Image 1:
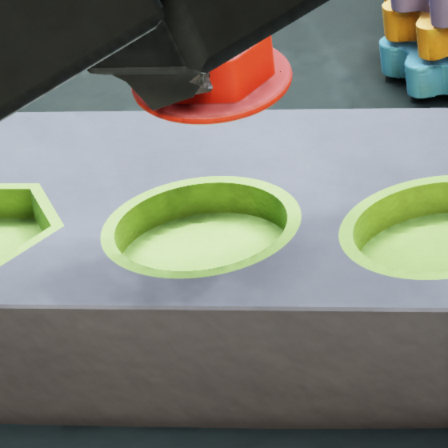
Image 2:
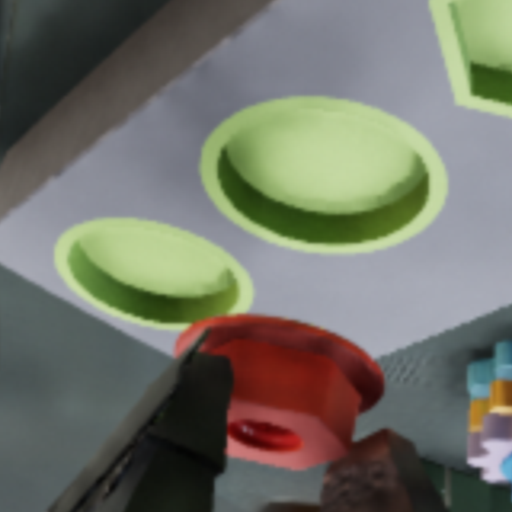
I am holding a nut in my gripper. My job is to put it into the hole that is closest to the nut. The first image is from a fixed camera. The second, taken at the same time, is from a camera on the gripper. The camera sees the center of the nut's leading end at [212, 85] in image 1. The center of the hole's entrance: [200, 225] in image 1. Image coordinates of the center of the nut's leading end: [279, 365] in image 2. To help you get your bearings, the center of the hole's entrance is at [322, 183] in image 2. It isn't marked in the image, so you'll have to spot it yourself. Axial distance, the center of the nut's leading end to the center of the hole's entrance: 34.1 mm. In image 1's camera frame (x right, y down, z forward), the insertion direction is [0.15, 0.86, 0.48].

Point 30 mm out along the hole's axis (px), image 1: [182, 106]
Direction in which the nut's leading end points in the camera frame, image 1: [0.12, 0.84, 0.53]
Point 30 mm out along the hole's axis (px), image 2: [303, 328]
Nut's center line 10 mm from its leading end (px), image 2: [267, 420]
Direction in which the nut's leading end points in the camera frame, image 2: [0.20, -0.68, 0.70]
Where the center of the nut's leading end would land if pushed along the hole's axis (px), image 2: [304, 202]
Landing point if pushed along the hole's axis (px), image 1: [231, 222]
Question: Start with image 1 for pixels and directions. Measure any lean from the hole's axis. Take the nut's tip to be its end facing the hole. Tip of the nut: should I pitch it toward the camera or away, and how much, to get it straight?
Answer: Toward, 3°
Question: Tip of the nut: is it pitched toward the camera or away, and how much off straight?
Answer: Away, 3°
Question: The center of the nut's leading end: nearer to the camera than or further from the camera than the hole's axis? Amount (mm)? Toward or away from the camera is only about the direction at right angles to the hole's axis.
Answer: 0.2 mm nearer
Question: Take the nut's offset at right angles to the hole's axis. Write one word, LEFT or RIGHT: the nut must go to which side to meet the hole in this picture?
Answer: LEFT
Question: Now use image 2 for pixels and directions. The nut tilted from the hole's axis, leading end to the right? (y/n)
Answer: Yes
